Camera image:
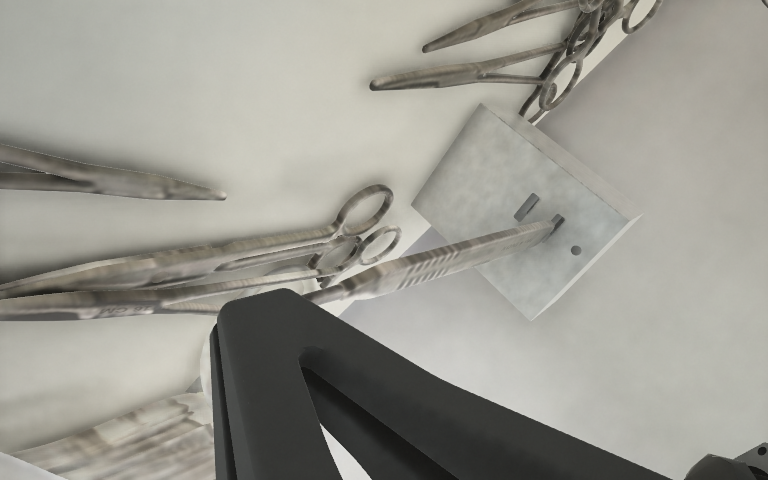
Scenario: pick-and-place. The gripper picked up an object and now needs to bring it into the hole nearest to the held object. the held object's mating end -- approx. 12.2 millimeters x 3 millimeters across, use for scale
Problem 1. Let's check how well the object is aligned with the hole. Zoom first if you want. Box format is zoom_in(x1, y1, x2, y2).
zoom_in(500, 170, 610, 280)
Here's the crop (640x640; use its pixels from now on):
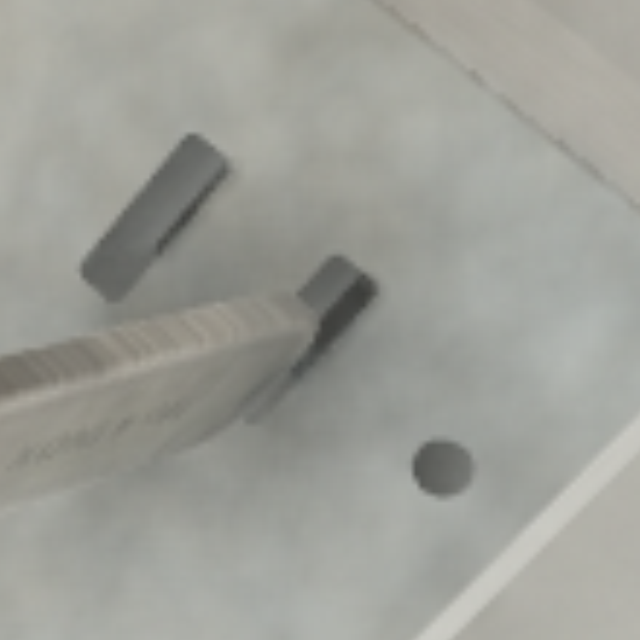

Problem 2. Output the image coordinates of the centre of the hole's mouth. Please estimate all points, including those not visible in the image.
(294, 340)

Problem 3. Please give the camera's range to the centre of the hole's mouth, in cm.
20.1 cm

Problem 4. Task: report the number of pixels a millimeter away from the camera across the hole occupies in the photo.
14.7

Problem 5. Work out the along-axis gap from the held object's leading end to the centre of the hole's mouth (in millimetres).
7.5 mm

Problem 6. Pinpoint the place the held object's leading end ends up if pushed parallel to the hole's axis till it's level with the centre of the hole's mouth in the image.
(305, 346)

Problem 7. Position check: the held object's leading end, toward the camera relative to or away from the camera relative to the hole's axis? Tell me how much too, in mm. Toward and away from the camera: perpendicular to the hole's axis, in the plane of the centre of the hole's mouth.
toward, 0.5 mm

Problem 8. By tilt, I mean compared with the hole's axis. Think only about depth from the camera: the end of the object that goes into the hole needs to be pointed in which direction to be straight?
Away from the camera

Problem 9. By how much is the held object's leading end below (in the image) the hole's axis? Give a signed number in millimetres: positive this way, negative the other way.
0.6
